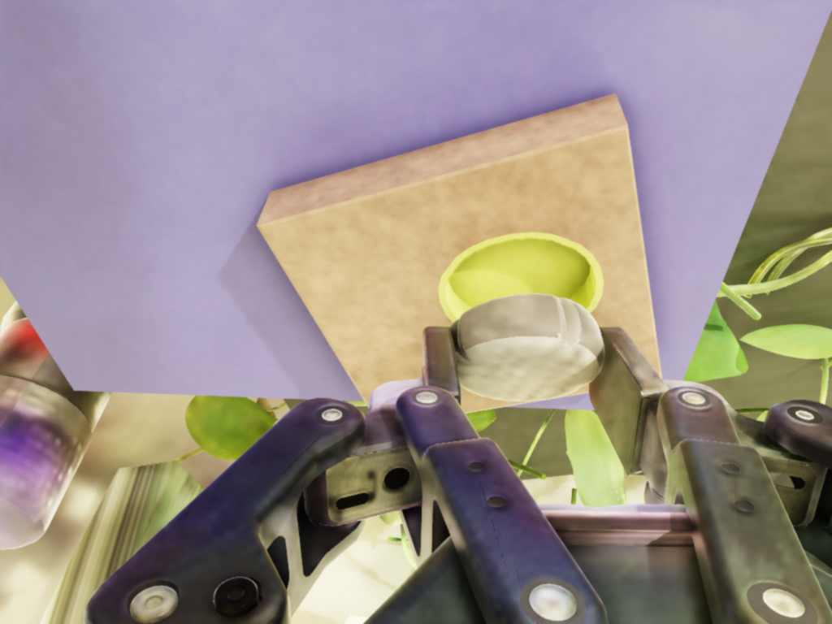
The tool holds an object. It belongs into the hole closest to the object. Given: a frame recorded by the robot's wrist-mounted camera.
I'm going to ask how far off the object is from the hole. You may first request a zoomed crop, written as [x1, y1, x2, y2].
[380, 170, 660, 450]
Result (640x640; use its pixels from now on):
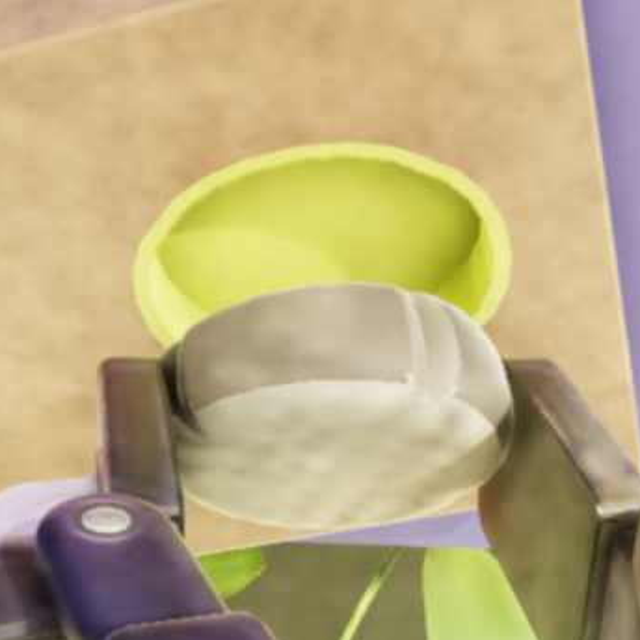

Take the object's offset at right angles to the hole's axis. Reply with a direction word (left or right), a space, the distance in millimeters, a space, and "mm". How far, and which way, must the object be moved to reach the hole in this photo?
right 1.0 mm

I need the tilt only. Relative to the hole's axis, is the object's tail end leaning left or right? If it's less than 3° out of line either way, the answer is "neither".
neither

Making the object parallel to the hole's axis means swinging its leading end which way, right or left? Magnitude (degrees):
Right, 1.2°

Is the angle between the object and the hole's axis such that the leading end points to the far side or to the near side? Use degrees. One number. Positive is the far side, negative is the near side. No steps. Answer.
-12.1

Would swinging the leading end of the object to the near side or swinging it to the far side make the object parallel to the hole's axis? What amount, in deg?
Far side, 12.1°

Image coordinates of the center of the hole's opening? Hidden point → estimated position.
(319, 278)

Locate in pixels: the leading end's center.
(318, 356)

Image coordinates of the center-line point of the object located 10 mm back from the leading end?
(326, 429)

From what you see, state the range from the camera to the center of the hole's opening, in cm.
18.4 cm

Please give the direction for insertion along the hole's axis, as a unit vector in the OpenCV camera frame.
[0.06, -0.68, 0.73]

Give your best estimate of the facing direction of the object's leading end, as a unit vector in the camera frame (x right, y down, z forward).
[0.00, -0.82, 0.58]

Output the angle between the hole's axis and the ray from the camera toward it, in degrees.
41.2°

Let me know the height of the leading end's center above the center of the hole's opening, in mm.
13.7 mm

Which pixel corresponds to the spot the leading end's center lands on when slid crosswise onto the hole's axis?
(326, 355)

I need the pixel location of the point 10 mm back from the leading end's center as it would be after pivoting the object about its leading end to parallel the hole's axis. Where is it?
(323, 418)

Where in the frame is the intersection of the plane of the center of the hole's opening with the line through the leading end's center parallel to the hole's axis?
(311, 280)
